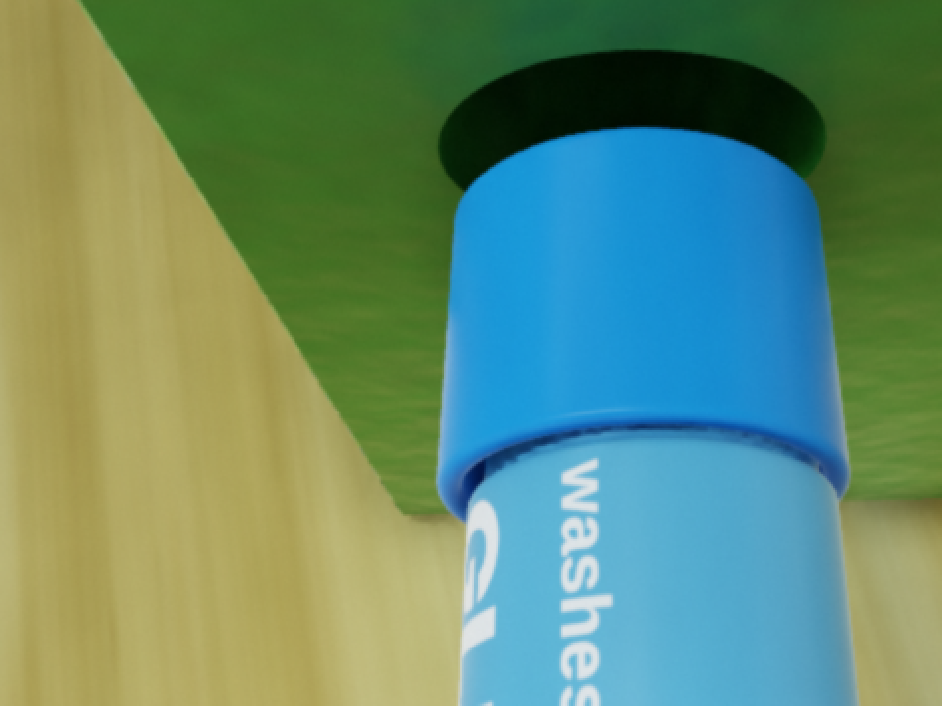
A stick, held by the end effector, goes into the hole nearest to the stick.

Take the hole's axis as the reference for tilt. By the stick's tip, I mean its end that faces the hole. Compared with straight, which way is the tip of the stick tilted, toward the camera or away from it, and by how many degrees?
Away from the camera, 4.3°

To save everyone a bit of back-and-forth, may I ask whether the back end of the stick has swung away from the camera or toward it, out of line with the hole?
Toward

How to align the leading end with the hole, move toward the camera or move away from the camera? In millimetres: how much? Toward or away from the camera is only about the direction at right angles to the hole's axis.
toward, 2.7 mm

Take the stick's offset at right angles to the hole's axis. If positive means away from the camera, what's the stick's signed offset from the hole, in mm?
+2.7 mm

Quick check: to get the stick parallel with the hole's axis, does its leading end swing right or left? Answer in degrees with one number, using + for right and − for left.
-0.3
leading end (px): [636, 222]
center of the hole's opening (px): [632, 152]
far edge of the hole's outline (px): [635, 235]
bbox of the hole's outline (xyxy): [439, 50, 826, 233]
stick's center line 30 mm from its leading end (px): [647, 643]
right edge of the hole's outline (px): [825, 146]
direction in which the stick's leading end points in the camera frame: [-0.01, -0.83, 0.56]
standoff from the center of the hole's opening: 4.4 mm
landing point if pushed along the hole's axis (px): [634, 169]
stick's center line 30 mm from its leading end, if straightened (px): [650, 651]
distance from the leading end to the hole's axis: 2.7 mm
